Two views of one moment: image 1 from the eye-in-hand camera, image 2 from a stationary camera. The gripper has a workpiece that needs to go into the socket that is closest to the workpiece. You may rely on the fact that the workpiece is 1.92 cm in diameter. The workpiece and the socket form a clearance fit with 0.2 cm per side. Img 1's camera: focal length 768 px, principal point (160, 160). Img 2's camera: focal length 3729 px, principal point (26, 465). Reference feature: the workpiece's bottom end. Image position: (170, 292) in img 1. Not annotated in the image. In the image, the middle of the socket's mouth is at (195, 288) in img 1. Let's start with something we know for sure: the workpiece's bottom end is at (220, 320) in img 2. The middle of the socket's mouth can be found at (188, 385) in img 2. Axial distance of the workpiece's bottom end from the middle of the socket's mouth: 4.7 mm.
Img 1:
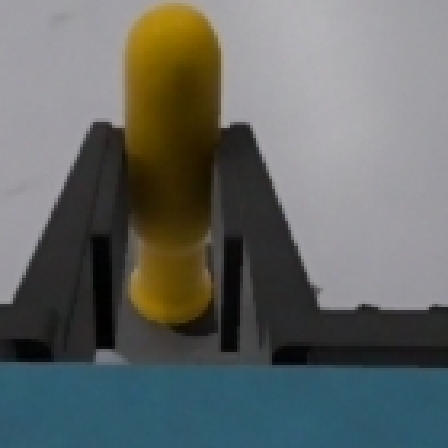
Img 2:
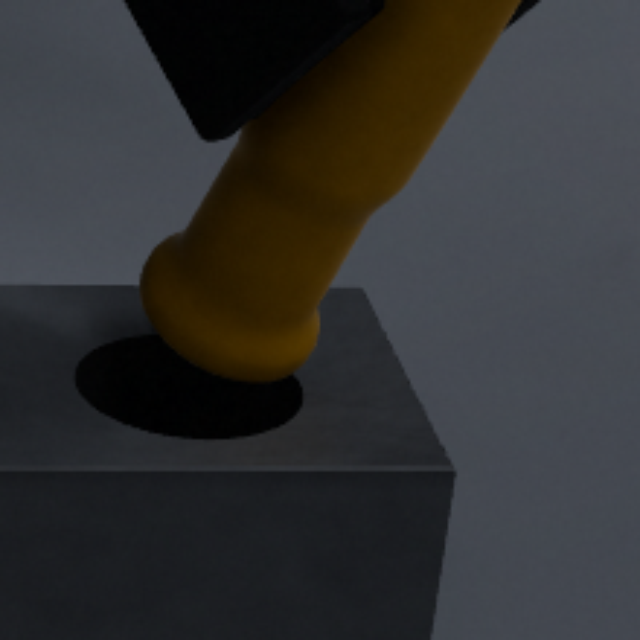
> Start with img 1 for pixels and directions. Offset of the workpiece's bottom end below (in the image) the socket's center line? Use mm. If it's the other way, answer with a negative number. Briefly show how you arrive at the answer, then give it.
Lower end at (170, 292), socket at (195, 288)
Gap along the axis ≈ 4.7 mm
Pushed straight in, it lands at (169, 297)
Its miss has a component of 9.6 px down in the image
Scale that way ≈ 4.08 px/mm
Offset = 9.6 / 4.08 = 2.4 mm
=> 2.4
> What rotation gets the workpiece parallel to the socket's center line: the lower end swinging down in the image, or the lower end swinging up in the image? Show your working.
Lower end at (170, 292)
50 mm back along its center line: (171, 130)
If it were straight, that would be at (186, 222)
The difference has a component of 99.9 px up in the image
At about 5.04 px/mm, that's 99.9 / 5.04 = 19.8 mm
Its rear end leans asin(19.8 / 50) = 23° that way, so its lower end points down in the image
=> up
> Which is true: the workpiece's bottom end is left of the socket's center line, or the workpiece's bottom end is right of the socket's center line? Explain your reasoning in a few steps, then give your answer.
Lower end at (170, 292), socket at (195, 288)
Gap along the axis ≈ 4.7 mm
Pushed straight in, it lands at (169, 297)
Its miss has a component of 25.8 px left
Scale that way ≈ 4.14 px/mm
Offset = 25.8 / 4.14 = 6.2 mm
=> left
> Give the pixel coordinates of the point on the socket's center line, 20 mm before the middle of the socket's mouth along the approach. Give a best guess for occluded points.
(203, 264)
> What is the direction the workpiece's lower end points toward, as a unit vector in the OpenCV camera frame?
[0.01, 0.73, 0.68]
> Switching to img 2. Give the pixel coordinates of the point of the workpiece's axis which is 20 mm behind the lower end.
(302, 180)
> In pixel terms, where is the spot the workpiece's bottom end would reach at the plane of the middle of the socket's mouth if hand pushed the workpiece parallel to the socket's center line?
(216, 361)
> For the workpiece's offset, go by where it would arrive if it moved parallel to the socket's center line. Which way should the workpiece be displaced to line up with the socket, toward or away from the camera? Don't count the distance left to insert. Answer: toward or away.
toward
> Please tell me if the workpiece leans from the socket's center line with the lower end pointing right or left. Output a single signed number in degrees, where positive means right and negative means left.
-19
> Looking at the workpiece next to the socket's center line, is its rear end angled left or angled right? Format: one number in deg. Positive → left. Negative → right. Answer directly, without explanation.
-19
